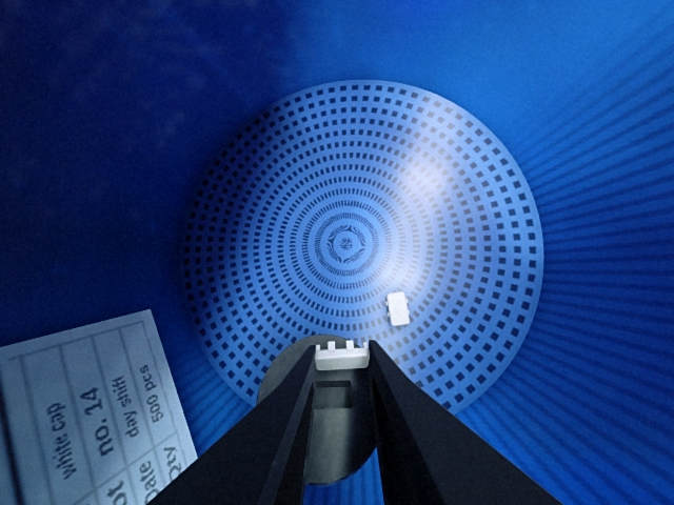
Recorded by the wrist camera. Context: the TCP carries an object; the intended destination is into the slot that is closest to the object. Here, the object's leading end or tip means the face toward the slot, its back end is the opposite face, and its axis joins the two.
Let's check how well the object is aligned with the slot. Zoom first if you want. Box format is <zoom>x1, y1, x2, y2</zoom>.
<zoom>220, 310, 400, 490</zoom>
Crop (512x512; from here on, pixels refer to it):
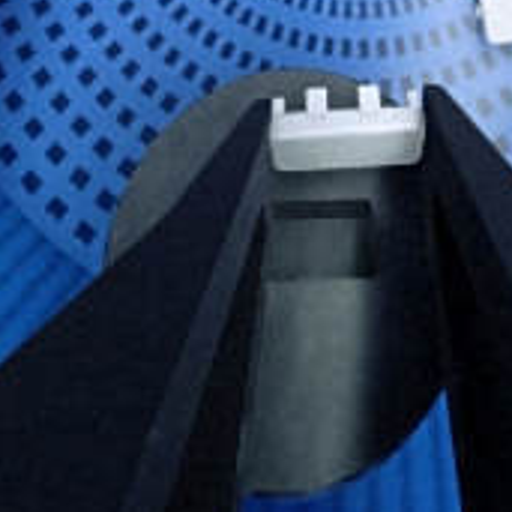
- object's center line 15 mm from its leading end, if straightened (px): (347, 111)
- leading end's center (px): (346, 150)

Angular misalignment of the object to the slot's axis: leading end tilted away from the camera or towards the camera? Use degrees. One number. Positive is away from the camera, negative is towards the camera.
-1.3
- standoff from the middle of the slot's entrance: 2.7 mm
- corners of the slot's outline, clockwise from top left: (201, 203), (375, 198), (380, 277), (193, 283)

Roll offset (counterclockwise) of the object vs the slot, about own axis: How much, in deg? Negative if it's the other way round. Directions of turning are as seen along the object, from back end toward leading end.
1.4
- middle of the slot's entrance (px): (288, 239)
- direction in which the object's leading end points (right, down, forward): [0.01, 0.73, 0.68]

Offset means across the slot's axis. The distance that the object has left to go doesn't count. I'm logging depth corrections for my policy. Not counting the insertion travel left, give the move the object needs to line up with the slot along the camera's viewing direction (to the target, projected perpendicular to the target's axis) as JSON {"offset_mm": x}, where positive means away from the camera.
{"offset_mm": -11.6}

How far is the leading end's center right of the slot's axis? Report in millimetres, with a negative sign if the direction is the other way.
10.3

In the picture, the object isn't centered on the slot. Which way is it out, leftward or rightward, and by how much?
Rightward, 10.3 mm
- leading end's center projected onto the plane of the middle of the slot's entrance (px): (346, 156)
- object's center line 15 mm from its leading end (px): (346, 109)

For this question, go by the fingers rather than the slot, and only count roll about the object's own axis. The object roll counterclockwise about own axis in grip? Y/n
yes
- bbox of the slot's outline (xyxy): [193, 198, 380, 283]
